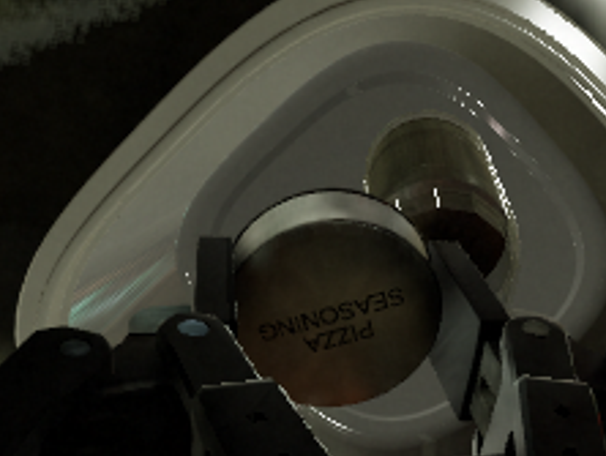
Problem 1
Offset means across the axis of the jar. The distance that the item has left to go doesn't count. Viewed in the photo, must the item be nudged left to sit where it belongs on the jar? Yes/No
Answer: No
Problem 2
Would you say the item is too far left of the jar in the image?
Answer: Yes
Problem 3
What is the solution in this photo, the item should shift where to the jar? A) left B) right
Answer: B
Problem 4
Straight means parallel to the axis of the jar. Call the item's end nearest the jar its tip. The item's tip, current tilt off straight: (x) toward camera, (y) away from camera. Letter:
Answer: x
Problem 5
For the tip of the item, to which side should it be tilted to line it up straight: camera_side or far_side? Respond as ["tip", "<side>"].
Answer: ["tip", "far_side"]
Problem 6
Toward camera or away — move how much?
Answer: 8.4 mm away from the camera.
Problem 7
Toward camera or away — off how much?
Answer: 8.4 mm toward the camera.
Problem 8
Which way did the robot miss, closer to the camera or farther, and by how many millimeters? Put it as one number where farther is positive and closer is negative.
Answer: -8.4 mm
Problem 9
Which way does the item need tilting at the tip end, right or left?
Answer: Right
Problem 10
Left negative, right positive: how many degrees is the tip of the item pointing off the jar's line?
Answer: -9°
